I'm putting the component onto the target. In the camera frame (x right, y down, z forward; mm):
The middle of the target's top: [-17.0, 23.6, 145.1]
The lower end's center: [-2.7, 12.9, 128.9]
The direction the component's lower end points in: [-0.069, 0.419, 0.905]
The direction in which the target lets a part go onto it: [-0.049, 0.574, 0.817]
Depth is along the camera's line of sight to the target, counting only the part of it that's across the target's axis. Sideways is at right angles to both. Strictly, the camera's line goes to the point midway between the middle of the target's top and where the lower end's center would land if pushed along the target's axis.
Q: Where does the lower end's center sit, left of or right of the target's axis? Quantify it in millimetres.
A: 13.3 mm right

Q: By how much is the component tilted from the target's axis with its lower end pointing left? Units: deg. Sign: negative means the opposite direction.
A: +1

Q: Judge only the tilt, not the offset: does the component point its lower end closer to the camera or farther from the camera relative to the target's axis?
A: farther

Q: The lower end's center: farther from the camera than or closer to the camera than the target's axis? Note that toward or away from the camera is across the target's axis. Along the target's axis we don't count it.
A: closer
